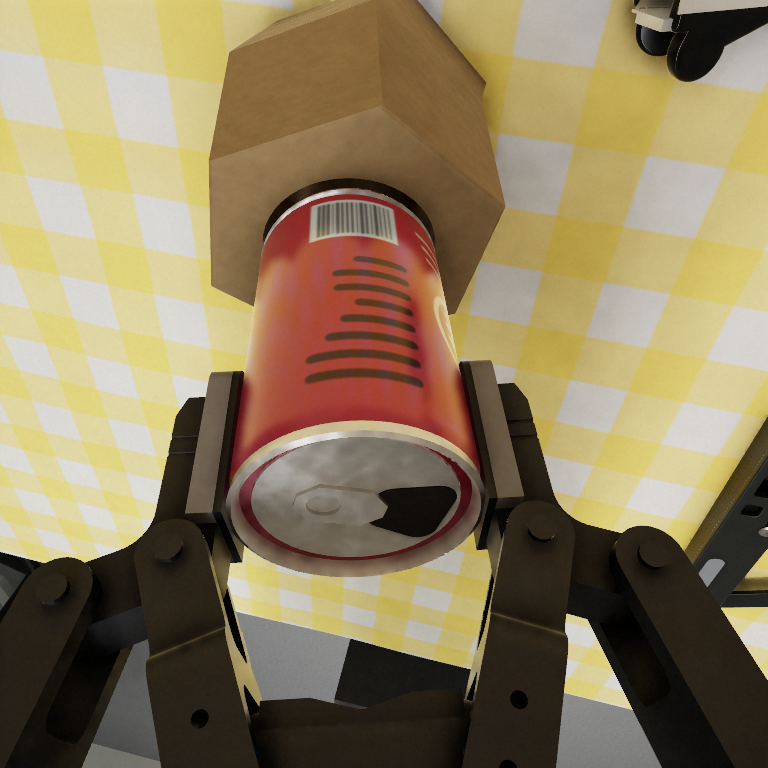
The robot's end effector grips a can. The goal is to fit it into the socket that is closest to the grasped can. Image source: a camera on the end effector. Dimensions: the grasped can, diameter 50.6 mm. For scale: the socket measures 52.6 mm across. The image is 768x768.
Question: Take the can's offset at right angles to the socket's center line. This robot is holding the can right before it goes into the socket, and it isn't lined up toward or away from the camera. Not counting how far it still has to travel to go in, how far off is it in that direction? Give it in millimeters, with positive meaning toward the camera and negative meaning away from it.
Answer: +3.5 mm
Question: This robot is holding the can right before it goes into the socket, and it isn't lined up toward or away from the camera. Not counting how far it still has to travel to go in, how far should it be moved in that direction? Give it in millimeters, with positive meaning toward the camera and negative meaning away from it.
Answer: -3.5 mm
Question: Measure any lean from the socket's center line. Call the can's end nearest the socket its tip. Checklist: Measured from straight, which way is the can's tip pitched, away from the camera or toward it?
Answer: The tip is pitched 11° away from the camera.
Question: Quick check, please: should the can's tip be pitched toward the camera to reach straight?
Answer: Yes
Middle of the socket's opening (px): (349,249)
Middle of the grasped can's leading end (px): (349,265)
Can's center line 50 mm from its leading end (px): (353,387)
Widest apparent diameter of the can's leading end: 172 px
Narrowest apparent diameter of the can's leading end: 145 px
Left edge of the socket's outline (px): (263,250)
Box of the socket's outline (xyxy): [263, 178, 435, 306]
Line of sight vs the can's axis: 34 deg
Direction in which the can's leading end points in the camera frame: [-0.06, -0.71, 0.70]
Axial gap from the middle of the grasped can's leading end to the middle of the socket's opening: 10.3 mm
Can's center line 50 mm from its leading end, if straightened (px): (351,411)
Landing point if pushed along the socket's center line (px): (348,241)
